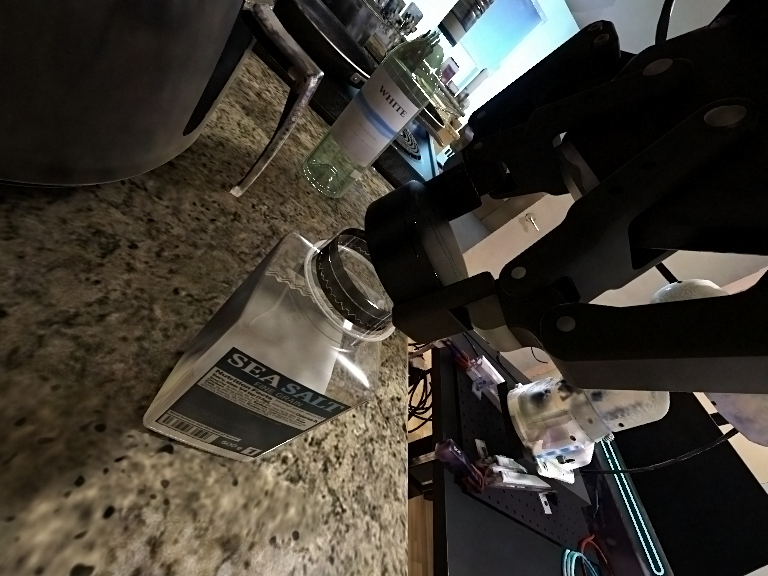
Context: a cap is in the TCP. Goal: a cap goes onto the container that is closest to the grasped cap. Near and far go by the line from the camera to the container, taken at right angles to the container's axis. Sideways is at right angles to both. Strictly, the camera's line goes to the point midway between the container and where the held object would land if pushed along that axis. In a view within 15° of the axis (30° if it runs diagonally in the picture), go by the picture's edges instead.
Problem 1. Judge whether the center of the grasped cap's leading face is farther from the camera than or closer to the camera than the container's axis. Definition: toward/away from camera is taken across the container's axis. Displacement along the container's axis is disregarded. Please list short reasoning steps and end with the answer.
Leading end at (402, 261), container at (378, 269)
Gap along the axis ≈ 12.7 mm
Pushed straight on, it lands at (381, 277)
Its miss has a component of 2.7 px closer to the camera
Scale that way ≈ 1.09 px/mm
Offset = 2.7 / 1.09 = 2.5 mm
=> closer
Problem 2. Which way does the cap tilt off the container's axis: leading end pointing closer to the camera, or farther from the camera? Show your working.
If it were straight, the cap would be seen about 65° from end-on
It's seen about 68° from end-on
Its rear end leans 68 - 65 = 3° farther from the camera, so its leading end points closer to the camera
=> closer
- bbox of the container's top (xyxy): [335, 225, 415, 316]
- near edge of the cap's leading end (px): (379, 281)
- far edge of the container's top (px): (396, 255)
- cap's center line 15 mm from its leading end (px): (434, 247)
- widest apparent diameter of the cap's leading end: 131 px
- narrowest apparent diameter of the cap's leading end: 49 px
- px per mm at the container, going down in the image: 2.2
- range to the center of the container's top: 14.4 cm
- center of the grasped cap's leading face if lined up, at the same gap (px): (398, 252)
